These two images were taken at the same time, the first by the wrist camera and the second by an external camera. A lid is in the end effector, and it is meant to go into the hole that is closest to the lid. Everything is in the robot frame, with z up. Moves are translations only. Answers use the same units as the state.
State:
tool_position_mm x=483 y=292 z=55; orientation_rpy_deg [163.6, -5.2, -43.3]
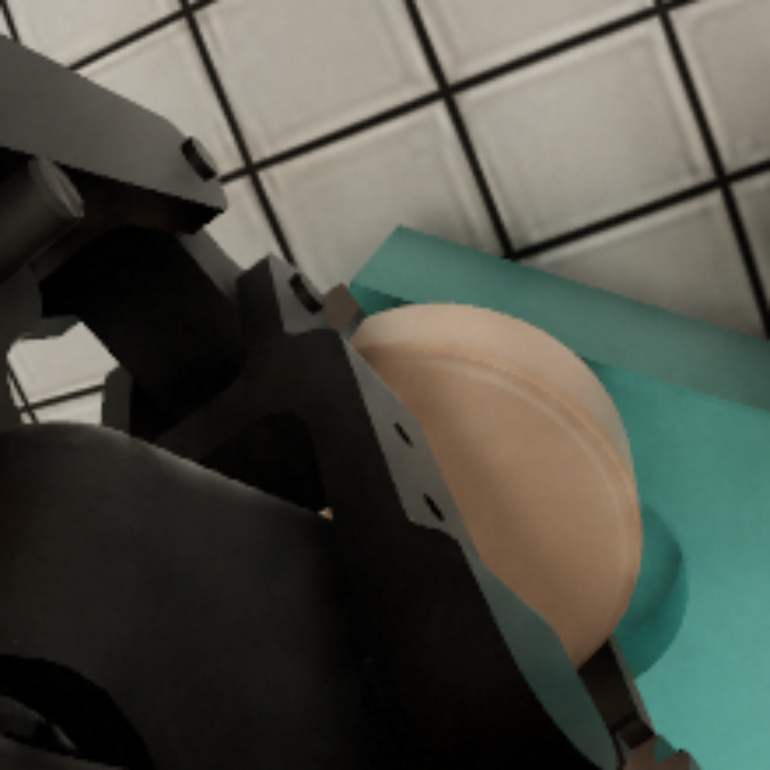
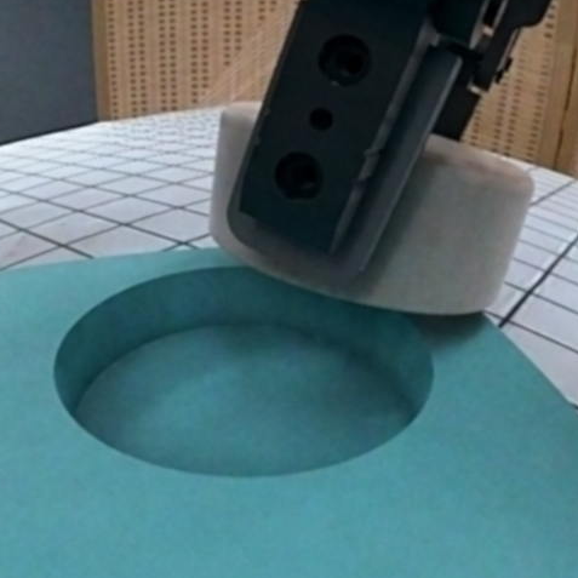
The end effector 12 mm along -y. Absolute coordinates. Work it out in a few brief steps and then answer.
Now at x=483 y=292 z=55
Move by x=0 y=-12 z=0
x: 483 + 0 = 483
y: 292 - 12 = 280
z: 55 + 0 = 55
=> x=483 y=280 z=55

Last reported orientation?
[163.6, -5.2, -43.3]
